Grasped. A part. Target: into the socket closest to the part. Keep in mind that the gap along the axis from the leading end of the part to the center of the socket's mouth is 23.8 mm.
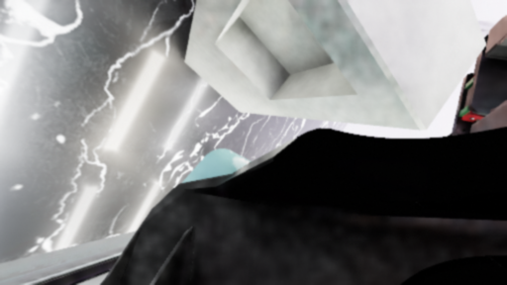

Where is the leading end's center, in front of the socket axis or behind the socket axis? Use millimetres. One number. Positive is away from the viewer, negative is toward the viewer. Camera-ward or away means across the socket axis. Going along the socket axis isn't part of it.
15.3
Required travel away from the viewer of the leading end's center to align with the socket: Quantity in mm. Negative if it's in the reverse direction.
-15.3
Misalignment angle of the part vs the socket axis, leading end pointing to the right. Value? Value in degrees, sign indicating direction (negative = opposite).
1
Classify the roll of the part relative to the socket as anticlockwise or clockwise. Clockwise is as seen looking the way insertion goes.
clockwise
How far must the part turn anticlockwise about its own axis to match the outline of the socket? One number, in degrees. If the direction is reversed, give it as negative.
2
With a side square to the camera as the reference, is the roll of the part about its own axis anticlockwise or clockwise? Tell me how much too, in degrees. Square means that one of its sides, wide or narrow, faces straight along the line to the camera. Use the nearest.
clockwise, 32°
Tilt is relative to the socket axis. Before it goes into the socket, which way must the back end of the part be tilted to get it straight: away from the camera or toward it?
The back end must be tilted 5° away from the camera.
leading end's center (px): (265, 173)
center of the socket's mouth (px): (268, 62)
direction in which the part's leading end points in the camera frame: [0.63, -0.75, 0.18]
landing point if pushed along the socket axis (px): (307, 119)
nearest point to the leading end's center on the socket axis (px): (212, 130)
